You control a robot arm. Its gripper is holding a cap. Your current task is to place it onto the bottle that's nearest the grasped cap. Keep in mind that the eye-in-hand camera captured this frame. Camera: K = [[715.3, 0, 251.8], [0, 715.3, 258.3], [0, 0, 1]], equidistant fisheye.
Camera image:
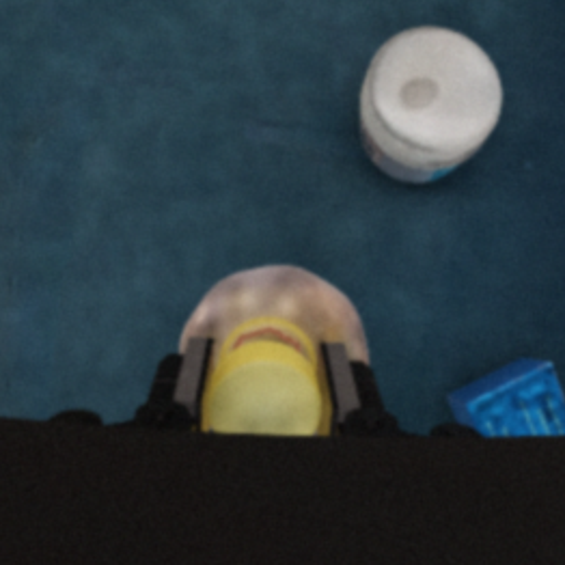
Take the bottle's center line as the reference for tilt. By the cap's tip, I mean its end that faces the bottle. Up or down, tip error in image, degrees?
Up 21°

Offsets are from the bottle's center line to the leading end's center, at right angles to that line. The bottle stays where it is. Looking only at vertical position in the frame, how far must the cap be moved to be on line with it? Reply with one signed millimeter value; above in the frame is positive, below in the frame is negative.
+4.9 mm

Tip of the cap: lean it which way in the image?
Right

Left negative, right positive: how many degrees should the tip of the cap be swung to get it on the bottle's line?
5°
